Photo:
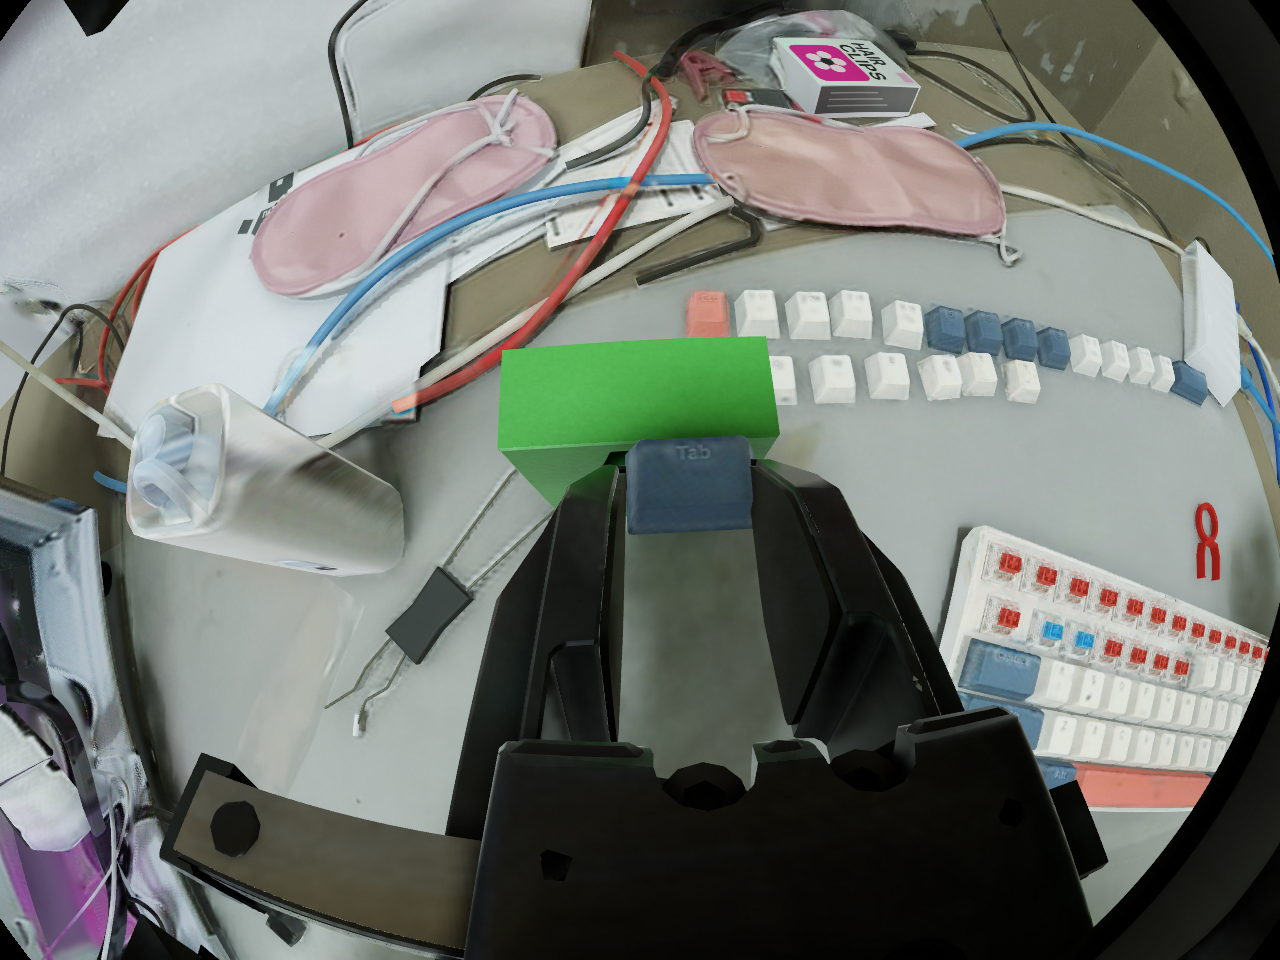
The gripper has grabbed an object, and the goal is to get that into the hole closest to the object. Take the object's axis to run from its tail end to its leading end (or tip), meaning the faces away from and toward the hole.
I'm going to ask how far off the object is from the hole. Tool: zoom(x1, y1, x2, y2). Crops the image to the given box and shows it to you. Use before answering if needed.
zoom(530, 300, 870, 640)
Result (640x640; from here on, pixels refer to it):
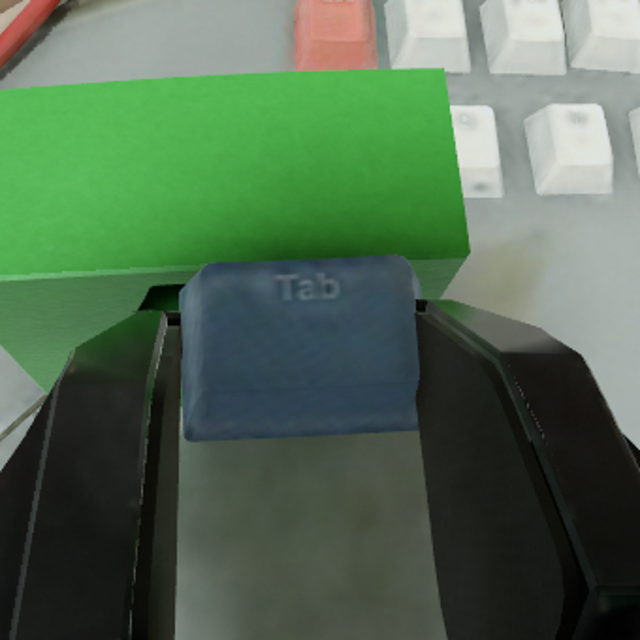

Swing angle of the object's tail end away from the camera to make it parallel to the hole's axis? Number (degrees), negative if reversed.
4

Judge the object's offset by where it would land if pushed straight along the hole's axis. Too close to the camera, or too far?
Too close.
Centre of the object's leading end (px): (302, 266)
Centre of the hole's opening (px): (254, 295)
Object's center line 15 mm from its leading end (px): (311, 398)
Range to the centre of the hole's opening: 12.5 cm
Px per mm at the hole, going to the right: 8.1
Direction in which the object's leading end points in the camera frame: [-0.04, -0.95, 0.31]
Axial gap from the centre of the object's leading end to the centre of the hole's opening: 1.1 mm
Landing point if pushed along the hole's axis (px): (301, 257)
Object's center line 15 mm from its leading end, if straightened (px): (311, 400)
